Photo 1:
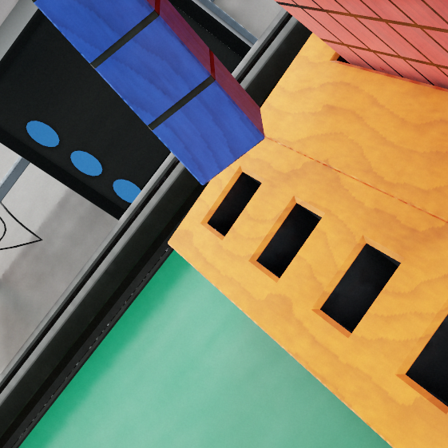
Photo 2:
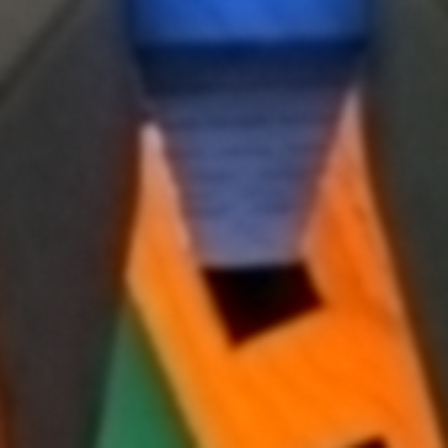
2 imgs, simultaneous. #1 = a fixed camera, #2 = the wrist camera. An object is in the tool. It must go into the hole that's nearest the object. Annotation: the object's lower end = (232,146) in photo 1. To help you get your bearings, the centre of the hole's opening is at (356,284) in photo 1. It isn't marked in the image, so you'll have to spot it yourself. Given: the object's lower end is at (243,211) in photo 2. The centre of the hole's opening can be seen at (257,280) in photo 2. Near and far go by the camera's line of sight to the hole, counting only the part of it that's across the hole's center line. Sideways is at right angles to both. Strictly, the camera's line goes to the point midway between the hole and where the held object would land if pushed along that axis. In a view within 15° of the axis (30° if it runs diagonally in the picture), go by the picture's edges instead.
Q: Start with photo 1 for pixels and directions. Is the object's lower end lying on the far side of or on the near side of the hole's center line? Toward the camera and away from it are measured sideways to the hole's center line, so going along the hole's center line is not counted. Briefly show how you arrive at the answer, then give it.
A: Leading end at (232,146), hole at (356,284)
Gap along the axis ≈ 32.8 mm
Pushed straight in, it lands at (362,242)
Its miss has a component of 19.3 px to the far side
Scale that way ≈ 2.62 px/mm
Offset = 19.3 / 2.62 = 7.4 mm
Final answer: Far side

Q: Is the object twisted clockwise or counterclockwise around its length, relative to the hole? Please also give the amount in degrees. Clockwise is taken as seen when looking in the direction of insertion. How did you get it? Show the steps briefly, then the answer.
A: Across its leading end, its midline runs from (202,170) to (263,123)
Matched to the hole, that would run from (204,174) to (260,119)
So it's rolled about 21° clockwise
Final answer: Clockwise, 21 degrees

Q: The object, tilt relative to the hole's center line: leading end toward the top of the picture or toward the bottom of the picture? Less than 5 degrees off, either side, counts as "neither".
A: Down

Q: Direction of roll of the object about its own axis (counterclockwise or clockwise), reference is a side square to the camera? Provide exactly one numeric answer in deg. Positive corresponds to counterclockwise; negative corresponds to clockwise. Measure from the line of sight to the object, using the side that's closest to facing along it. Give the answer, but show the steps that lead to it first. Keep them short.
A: Across its leading end, its midline runs from (202,170) to (263,123)
Square to the camera, that would run from (203,173) to (261,120)
So it's rolled about 13° clockwise
Final answer: -13
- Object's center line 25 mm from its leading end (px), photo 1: (137,40)
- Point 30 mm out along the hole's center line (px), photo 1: (233,197)
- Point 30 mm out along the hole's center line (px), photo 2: (218,283)
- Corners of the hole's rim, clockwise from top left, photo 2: (186,252), (285,208), (329,309), (229,353)
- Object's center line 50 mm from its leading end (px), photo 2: (243,154)
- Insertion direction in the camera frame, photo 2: [0.17, 0.17, 0.97]
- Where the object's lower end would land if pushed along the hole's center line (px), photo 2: (283,217)

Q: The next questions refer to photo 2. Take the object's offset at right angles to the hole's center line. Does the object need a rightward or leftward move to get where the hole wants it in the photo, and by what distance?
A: Leftward, 3.9 mm

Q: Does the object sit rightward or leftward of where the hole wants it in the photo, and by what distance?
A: Rightward, 3.9 mm

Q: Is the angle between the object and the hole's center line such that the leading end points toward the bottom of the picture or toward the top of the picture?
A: Down

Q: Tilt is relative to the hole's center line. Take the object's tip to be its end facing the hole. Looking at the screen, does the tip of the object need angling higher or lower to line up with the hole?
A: Higher
